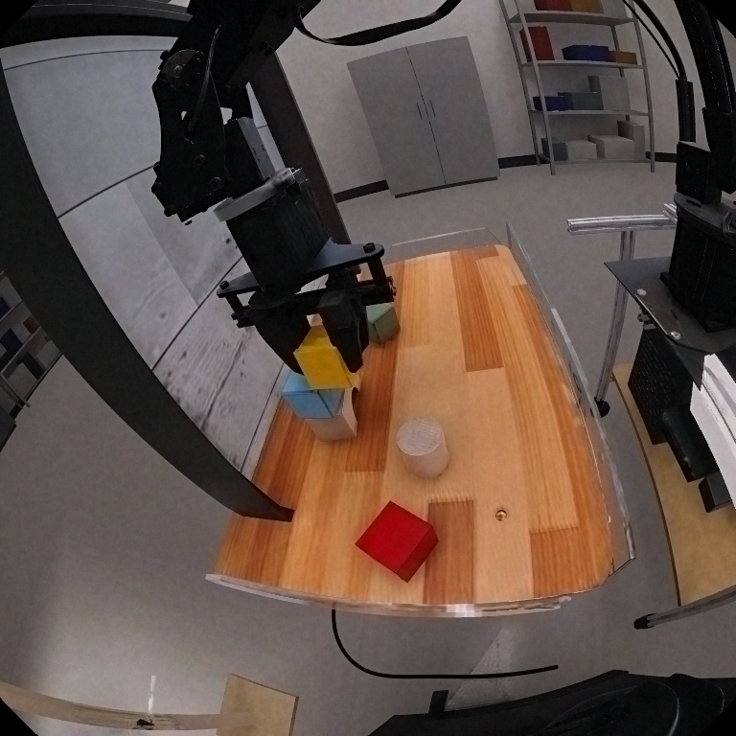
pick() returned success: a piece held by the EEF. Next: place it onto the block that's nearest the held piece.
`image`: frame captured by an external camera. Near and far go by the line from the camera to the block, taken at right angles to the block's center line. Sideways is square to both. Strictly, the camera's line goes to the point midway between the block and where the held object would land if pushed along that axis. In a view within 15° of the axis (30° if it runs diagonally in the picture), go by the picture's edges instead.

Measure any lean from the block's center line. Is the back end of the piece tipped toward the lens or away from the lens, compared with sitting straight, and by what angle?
Away from the lens, 4°

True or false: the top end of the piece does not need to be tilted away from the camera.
True

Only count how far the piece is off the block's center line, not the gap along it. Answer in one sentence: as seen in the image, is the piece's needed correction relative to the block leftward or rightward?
Its needed correction is leftward.

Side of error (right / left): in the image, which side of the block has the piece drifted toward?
Right

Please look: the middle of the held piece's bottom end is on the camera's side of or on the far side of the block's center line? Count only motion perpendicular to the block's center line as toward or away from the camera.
camera's side

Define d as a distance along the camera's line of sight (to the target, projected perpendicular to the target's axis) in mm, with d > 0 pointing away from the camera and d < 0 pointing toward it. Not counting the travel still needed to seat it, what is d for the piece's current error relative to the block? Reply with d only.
-32

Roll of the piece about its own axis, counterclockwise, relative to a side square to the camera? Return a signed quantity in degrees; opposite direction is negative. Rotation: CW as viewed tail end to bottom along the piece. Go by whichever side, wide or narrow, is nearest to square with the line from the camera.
-32

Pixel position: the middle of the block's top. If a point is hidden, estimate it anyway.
(311, 360)

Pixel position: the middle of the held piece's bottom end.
(338, 374)

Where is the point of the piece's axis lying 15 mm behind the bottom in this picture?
(330, 355)

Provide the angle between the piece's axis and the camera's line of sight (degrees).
56

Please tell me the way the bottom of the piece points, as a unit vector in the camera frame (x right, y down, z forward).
[0.28, 0.77, 0.58]

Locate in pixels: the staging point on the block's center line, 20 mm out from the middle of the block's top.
(300, 339)

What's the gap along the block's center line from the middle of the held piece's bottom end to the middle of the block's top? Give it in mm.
3 mm

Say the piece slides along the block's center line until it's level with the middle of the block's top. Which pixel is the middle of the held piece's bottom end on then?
(340, 378)

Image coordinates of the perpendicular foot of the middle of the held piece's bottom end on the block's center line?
(310, 356)

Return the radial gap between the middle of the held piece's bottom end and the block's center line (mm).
34
